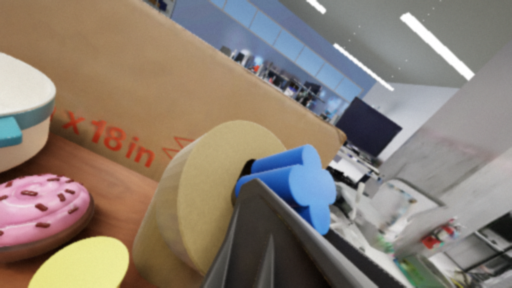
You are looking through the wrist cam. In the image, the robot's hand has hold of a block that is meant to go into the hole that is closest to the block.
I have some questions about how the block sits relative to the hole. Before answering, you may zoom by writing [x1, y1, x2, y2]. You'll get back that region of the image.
[210, 148, 350, 288]
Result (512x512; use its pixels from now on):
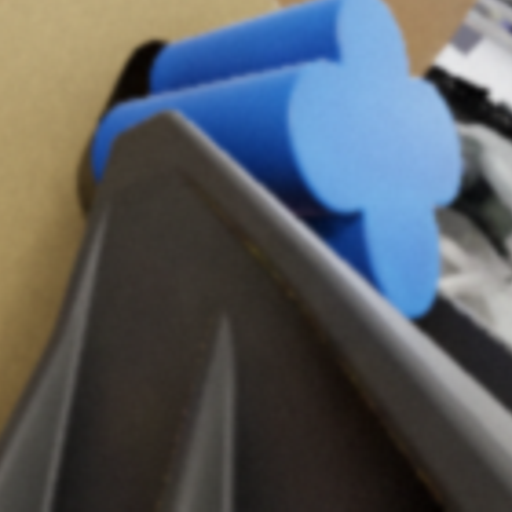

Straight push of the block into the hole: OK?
No. Roll the block 15 deg counterclockwise, as seen from its tail end. Then slide it straight in.

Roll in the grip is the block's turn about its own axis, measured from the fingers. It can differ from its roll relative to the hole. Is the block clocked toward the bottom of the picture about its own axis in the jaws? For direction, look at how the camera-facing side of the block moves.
no

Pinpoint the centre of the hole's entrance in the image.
(177, 159)

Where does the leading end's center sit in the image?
(190, 158)

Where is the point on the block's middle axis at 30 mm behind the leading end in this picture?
(328, 143)

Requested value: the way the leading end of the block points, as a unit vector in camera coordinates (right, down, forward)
[-0.66, 0.28, 0.70]

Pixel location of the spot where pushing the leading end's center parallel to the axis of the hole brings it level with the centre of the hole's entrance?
(178, 158)
